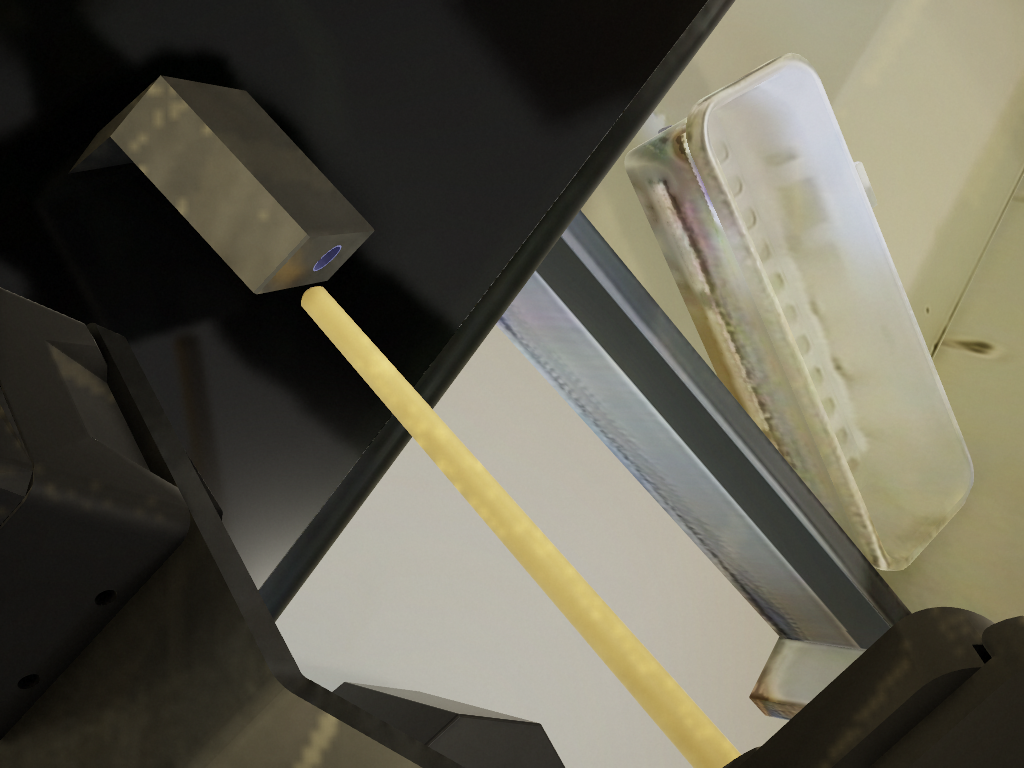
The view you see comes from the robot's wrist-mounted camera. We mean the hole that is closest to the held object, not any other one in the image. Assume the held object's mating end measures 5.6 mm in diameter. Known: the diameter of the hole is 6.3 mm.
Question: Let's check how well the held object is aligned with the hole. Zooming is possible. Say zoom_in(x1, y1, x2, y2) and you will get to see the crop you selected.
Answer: zoom_in(220, 230, 410, 420)
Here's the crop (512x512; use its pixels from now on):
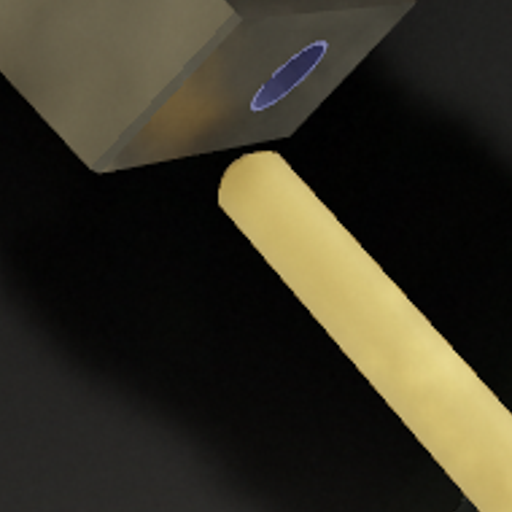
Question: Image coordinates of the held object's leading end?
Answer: [242, 171]
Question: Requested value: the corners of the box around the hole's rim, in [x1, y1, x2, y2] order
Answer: [253, 44, 323, 107]
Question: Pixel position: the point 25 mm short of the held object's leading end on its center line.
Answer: [460, 421]
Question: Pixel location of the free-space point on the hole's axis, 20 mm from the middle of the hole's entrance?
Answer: [484, 287]
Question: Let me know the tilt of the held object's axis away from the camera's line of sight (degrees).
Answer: 59.8 deg
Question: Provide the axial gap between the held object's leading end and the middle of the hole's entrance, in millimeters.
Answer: 3 mm
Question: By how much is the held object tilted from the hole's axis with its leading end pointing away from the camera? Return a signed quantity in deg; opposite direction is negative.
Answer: 17.7
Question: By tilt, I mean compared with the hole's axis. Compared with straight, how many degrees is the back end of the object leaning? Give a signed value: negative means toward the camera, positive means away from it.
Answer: -17.7°
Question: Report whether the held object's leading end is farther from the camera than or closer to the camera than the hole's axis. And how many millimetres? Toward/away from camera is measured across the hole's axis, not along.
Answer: 0 mm
